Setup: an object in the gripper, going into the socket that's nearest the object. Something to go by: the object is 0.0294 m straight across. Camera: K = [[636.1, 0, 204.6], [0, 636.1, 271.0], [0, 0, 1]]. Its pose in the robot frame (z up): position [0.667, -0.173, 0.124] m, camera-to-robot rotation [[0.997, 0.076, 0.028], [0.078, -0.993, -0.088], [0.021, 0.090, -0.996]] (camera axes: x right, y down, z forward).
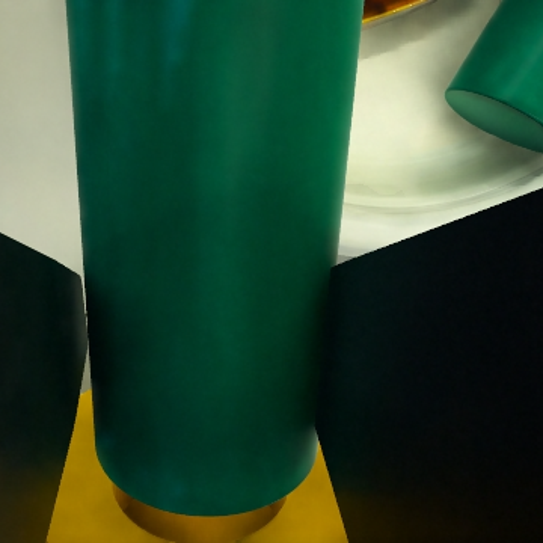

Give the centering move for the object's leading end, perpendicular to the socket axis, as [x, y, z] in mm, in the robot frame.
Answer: [-0.6, 7.6, -19.4]

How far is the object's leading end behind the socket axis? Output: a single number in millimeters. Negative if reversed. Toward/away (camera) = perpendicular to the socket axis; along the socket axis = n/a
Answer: -20.9

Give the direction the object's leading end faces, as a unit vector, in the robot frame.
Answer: [0.07, -0.95, -0.31]

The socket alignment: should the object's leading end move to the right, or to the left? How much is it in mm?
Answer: 0.8 mm left

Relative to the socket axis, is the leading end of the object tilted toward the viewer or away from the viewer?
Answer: Toward

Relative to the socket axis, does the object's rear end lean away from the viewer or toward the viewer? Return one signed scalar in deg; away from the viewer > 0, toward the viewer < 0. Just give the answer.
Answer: 3
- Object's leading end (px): [206, 437]
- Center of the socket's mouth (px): [200, 471]
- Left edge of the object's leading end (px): [96, 434]
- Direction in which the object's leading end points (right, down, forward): [-0.01, 0.92, 0.39]
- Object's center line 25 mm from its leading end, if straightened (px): [211, 269]
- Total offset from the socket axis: 20.9 mm
